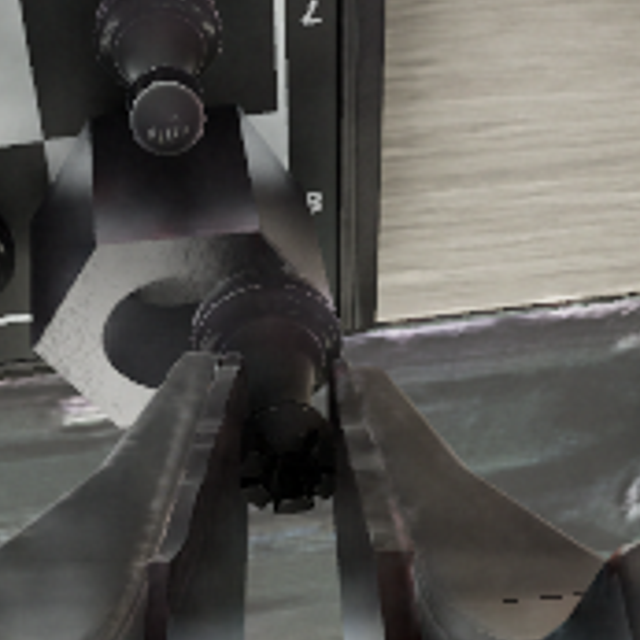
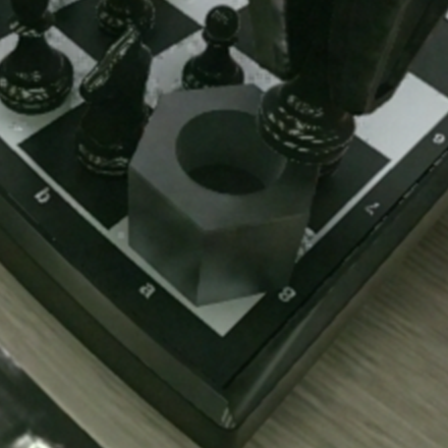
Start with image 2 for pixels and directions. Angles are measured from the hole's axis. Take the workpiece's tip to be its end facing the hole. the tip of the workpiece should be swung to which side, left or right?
right
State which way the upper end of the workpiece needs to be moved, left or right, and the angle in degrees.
Left, 5 degrees
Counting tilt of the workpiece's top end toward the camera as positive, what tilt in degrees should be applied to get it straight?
10°
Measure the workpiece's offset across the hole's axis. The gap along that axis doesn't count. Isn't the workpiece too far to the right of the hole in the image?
Yes
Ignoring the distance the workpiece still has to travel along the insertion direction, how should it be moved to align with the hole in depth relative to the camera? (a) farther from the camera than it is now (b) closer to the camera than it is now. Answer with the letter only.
b
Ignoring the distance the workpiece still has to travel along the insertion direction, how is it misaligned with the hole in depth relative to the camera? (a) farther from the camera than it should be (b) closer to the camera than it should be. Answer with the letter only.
a
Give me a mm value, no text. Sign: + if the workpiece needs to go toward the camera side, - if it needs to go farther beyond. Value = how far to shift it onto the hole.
1
